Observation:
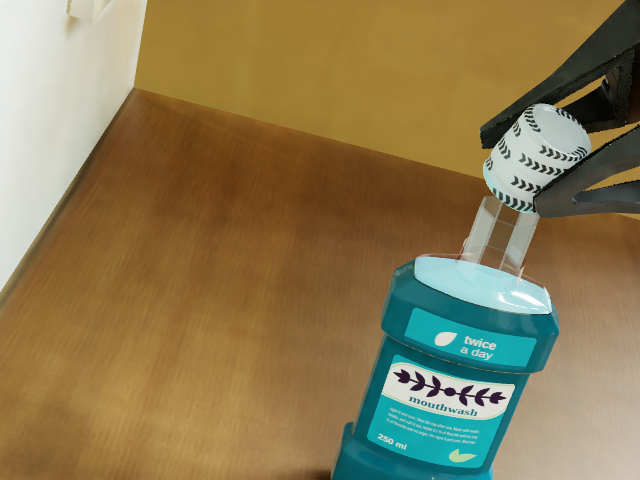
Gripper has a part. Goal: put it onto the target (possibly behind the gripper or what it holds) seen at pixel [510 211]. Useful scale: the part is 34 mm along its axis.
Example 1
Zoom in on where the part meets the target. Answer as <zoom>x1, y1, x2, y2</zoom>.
<zoom>380, 100, 580, 300</zoom>
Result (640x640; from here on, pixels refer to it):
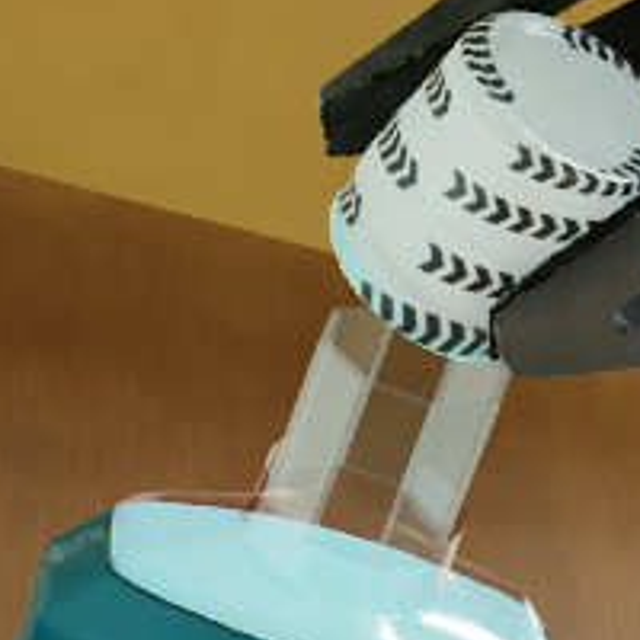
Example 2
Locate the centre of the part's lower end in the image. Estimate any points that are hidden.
[434, 272]
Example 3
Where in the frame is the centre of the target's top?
[416, 356]
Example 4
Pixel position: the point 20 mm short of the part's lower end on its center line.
[515, 170]
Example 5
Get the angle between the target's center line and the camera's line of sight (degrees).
64
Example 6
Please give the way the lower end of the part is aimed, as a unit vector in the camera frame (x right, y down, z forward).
[-0.40, 0.61, 0.68]
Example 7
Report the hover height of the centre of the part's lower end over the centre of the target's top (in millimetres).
11
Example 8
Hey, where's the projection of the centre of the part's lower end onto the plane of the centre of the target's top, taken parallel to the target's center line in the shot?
[408, 341]
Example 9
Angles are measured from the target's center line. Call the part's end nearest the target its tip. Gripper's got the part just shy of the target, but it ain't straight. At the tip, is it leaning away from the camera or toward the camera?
Away
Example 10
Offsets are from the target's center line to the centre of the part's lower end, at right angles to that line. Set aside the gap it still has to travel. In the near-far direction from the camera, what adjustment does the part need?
Move it nearer the camera.
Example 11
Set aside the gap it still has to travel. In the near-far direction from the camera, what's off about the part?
It's too far from the camera.
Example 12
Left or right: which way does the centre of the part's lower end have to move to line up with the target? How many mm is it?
2 mm right
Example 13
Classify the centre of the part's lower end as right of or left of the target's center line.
left
